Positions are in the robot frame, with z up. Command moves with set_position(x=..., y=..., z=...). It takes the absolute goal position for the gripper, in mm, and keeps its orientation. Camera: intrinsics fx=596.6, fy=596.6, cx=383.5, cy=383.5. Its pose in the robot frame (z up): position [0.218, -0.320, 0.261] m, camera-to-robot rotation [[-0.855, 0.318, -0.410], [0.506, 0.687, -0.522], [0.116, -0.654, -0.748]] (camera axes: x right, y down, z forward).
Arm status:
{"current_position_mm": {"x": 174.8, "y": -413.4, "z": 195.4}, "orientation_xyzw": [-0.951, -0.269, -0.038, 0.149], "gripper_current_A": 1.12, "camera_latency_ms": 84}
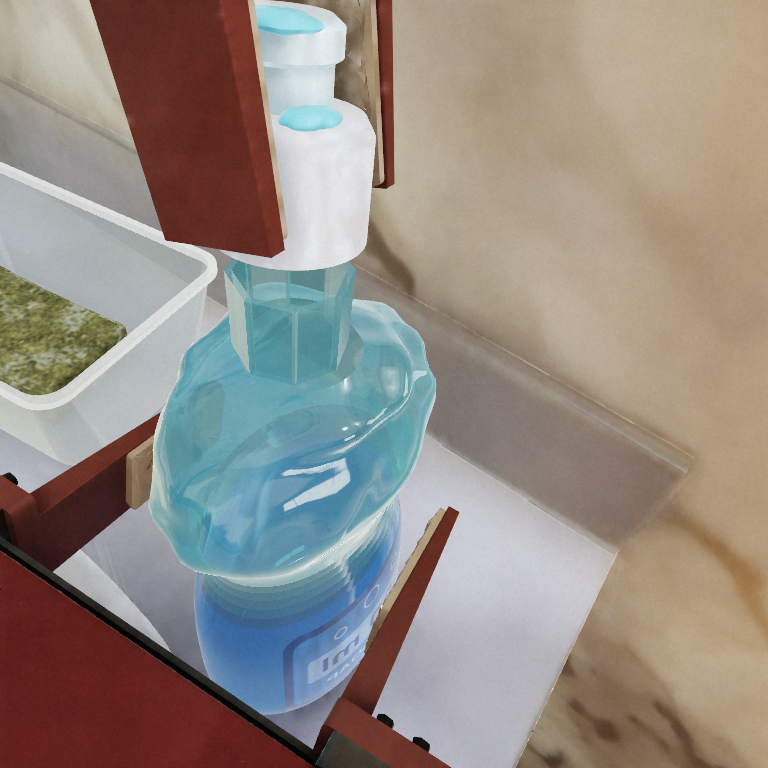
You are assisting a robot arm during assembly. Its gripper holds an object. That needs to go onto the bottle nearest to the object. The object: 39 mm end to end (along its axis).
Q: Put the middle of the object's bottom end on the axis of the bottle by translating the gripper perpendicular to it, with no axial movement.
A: set_position(x=177.2, y=-407.5, z=195.4)
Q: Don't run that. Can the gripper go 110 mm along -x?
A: set_position(x=64.8, y=-413.4, z=195.4)
